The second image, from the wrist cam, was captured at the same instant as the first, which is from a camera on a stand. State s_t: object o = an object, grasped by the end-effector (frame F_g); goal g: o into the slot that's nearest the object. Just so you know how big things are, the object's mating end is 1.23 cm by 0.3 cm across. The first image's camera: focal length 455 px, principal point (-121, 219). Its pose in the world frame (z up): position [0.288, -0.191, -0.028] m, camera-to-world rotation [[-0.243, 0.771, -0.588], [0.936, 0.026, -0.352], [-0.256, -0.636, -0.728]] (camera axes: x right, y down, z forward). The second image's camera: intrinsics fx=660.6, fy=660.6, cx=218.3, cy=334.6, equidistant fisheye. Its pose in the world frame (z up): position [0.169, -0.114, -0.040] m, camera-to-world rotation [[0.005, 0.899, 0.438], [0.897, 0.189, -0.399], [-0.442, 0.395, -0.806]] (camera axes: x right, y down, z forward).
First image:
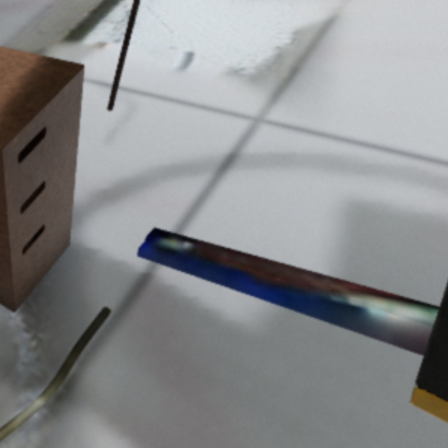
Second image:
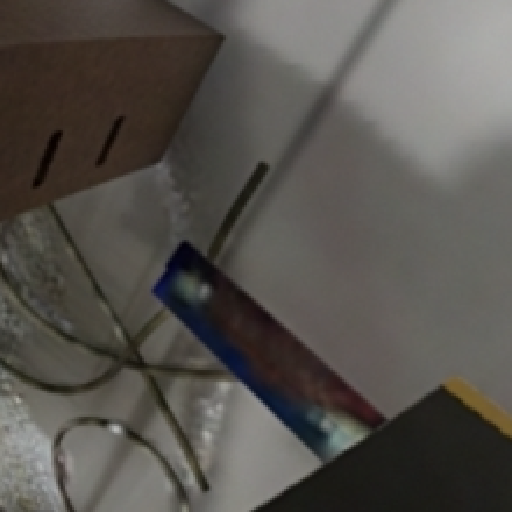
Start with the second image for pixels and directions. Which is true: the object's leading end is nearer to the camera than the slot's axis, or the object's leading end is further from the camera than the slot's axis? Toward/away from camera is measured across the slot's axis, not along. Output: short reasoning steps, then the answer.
The second image: leading end at (168, 265), slot at (46, 159)
The first image: leading end at (144, 241), slot at (33, 197)
Let g be the gap along the axis, d the offset away from the second image's camera, and s the offset downward in the second image
s ≈ 1.7 mm
In the second image it looks 27.5 mm out along the axis: 0.88 g + 0.47 d = 27.5
In the first image it looks -1.0 mm across the axis (down is positive): 0.94 d + 0.34 s = -1.0
Solving: g = 32.1 mm, d = -1.7 mm
Answer: nearer

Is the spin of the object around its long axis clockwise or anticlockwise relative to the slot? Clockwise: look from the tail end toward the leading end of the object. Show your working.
Across its leading end, its midline runs from (151, 289) to (186, 239)
Matched to the slot, that would run from (155, 288) to (181, 240)
So it's rolled about 15° clockwise
Answer: clockwise

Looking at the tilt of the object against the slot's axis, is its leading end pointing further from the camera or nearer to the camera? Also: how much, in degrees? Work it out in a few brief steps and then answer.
If it were straight, the object would be seen about 76° from end-on
It's seen about 67° from end-on
Its tail end leans 76 - 67 = 9° nearer to the camera, so its leading end points further from the camera
Answer: 9° further
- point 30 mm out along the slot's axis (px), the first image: (135, 241)
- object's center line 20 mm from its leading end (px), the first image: (239, 270)
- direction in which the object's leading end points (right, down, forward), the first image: [-0.64, -0.29, 0.71]
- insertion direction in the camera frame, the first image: [-0.69, -0.41, 0.60]
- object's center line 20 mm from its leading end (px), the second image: (250, 342)
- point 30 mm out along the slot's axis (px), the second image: (166, 252)
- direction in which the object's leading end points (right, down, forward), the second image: [-0.70, -0.67, 0.26]
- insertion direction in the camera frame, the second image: [-0.78, -0.62, 0.12]
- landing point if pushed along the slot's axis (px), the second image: (38, 164)
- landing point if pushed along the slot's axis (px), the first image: (32, 193)

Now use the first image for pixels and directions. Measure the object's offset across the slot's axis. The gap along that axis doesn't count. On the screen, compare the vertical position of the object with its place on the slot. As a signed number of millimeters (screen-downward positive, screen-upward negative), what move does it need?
+1.0 mm

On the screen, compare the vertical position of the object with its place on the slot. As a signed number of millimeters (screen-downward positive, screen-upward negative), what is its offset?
-1.0 mm

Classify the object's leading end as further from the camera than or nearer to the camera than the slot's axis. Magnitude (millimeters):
2.1 mm nearer

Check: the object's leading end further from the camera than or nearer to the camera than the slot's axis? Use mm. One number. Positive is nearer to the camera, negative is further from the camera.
2.1
